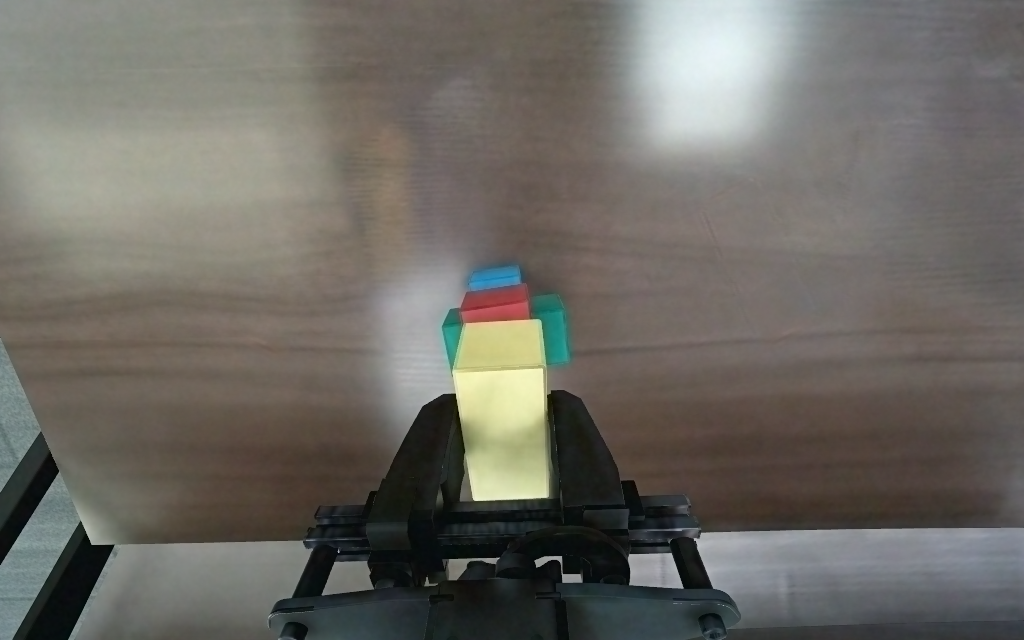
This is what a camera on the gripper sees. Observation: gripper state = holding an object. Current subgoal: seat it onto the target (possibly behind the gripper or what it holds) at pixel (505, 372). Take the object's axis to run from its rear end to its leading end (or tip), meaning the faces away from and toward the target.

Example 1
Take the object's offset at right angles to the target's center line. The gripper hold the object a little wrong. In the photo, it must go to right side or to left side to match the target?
Left side
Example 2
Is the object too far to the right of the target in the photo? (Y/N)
Y
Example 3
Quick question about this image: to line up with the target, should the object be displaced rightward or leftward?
It should be displaced leftward.
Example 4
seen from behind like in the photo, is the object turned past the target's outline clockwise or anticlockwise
clockwise
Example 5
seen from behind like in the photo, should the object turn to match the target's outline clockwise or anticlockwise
anticlockwise
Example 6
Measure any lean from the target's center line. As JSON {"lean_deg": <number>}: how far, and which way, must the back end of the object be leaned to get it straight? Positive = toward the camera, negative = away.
{"lean_deg": 11}
